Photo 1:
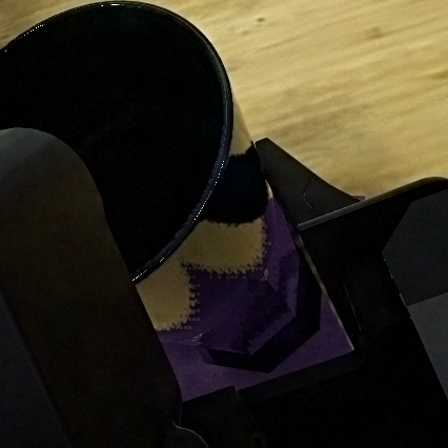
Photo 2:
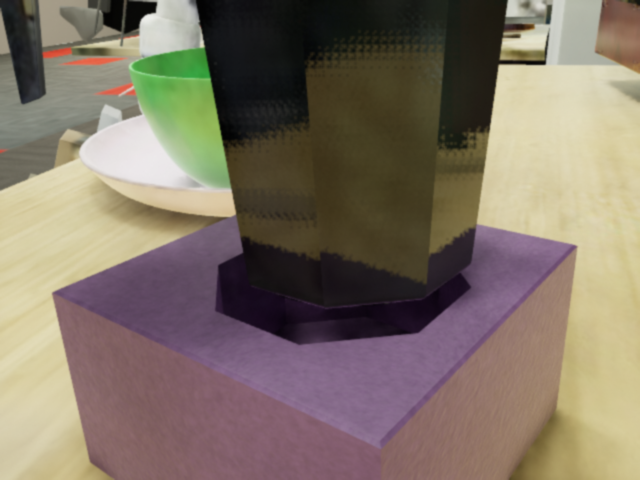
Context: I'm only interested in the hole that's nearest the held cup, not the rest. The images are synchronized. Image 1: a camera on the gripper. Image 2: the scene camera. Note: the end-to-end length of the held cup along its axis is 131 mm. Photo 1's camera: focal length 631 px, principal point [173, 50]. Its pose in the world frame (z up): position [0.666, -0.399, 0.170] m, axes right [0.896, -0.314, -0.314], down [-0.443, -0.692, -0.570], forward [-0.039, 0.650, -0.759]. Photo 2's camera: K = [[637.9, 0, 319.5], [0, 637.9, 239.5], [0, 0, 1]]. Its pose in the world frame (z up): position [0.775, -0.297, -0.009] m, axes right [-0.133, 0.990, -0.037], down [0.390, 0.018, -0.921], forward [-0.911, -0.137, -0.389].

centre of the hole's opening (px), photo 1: [246, 288]
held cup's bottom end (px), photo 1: [234, 281]
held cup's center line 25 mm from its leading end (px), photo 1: [213, 263]
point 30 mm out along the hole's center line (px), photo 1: [226, 263]
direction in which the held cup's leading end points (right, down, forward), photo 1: [0.36, 0.53, 0.77]
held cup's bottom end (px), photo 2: [354, 262]
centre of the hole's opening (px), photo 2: [338, 275]
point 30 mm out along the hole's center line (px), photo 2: [334, 150]
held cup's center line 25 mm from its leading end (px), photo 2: [351, 158]
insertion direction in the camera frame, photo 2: [0.04, 0.92, 0.39]
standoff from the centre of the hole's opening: 2.1 mm
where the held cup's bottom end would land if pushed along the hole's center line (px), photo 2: [354, 270]
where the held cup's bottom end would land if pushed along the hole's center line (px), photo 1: [235, 282]
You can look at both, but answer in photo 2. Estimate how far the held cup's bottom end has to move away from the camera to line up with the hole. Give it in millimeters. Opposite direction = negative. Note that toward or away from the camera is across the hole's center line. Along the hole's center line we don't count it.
-2.7
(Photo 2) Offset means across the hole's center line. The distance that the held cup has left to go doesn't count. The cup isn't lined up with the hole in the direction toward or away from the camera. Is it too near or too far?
Too far
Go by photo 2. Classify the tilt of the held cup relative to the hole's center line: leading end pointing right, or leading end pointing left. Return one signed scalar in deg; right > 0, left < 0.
+1
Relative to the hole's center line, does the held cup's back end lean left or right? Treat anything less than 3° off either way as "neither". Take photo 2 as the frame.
neither
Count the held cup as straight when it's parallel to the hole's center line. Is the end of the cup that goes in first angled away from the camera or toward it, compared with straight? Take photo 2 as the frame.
toward
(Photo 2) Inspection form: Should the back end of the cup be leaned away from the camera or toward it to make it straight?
The back end should be leaned 3° toward the camera.
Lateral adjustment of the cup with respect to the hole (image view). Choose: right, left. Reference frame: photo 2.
Left
